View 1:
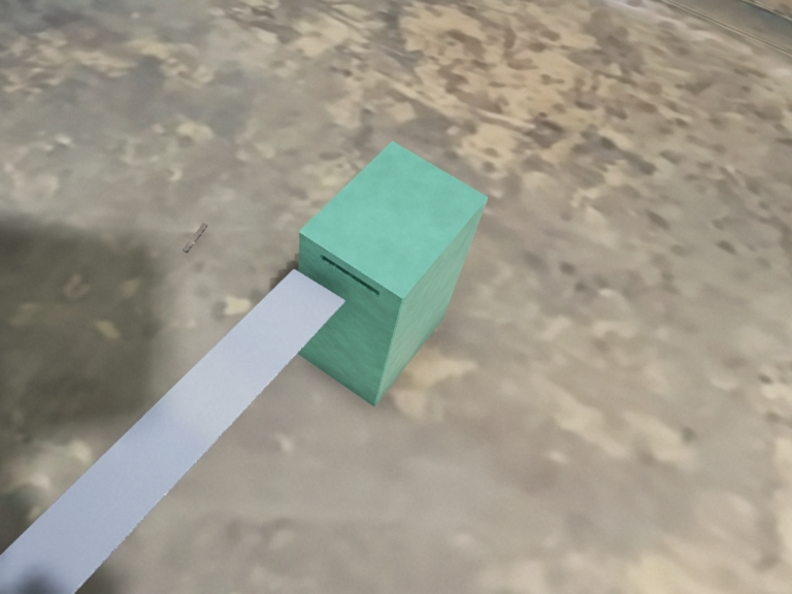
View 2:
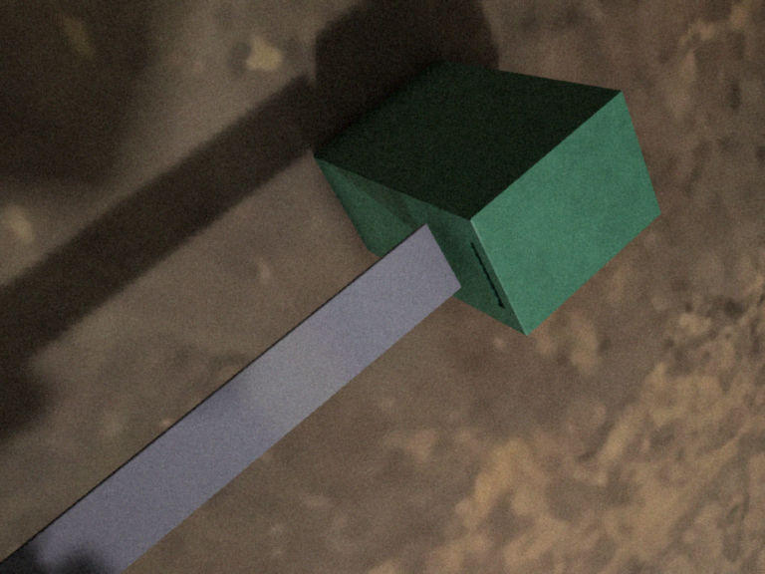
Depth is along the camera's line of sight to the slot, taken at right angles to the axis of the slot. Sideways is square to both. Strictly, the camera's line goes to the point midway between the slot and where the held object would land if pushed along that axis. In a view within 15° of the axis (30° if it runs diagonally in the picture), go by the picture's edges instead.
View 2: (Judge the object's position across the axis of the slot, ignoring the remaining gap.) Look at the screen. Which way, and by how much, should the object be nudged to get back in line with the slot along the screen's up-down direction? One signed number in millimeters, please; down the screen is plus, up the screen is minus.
+10 mm
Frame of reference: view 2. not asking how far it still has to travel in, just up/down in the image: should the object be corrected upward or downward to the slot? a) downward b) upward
a
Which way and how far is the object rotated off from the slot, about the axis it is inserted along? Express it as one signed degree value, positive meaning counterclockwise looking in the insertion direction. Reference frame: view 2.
+5°
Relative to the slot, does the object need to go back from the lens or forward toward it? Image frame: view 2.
Forward toward the lens, 1 mm.
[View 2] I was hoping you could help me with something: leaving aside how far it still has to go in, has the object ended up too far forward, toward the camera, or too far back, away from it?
back
